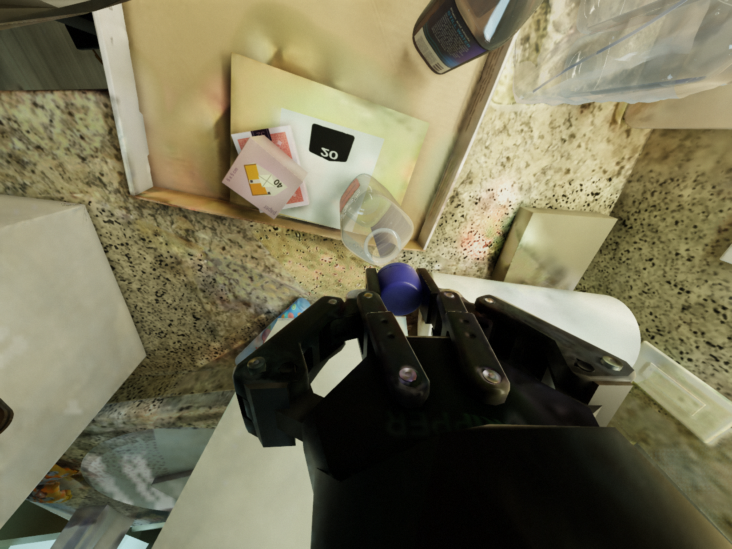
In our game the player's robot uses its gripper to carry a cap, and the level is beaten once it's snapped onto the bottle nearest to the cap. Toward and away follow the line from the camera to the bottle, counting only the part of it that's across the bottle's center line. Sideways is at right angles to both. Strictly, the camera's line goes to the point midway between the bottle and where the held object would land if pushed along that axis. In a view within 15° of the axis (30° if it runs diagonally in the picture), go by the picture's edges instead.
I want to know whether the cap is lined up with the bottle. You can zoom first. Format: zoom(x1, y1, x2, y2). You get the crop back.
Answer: zoom(340, 210, 440, 310)
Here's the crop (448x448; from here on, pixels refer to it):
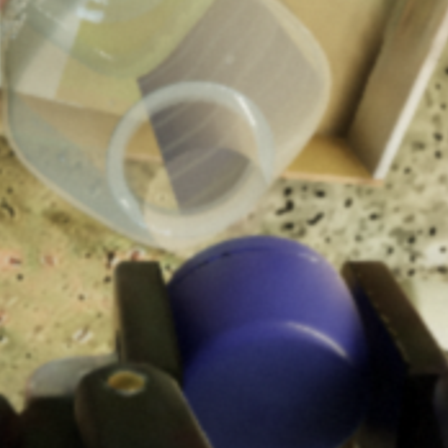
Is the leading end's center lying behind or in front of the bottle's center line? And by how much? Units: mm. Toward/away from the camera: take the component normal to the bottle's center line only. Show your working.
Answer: Leading end at (250, 310), bottle at (206, 205)
Gap along the axis ≈ 36.3 mm
Pushed straight on, it lands at (209, 203)
Its miss has a component of 1.2 px toward the viewer
Scale that way ≈ 4.82 px/mm
Offset = 1.2 / 4.82 = 0.2 mm
=> in front, 0.2 mm
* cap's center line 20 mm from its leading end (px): (268, 399)
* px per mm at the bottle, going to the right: 5.6
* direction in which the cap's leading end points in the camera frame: [-0.02, -0.60, 0.80]
